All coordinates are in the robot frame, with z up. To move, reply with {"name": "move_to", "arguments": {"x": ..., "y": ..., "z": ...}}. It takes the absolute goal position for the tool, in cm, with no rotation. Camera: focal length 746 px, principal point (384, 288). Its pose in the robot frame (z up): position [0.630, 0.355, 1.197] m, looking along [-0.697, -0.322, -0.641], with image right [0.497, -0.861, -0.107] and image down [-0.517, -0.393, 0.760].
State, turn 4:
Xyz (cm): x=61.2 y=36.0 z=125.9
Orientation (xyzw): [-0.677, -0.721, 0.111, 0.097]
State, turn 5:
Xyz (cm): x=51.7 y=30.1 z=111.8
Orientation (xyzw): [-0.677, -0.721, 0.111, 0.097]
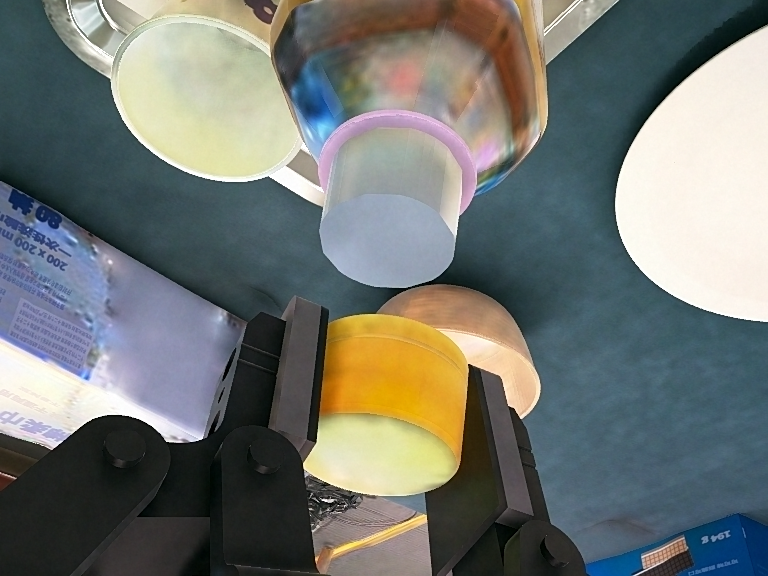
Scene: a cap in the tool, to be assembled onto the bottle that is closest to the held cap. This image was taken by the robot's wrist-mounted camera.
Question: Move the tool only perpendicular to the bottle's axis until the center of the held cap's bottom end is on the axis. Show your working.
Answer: Now at x=51.7 y=30.1 z=111.8
Move by x=1.2 y=0.9 z=0.0
x: 51.7 + 1.2 = 52.9
y: 30.1 + 0.9 = 31.0
z: 111.8 + 0.0 = 111.8
Final answer: {"name": "move_to", "arguments": {"x": 52.9, "y": 31.0, "z": 111.8}}

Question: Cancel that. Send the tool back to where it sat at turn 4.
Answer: {"name": "move_to", "arguments": {"x": 61.2, "y": 36.0, "z": 125.9}}
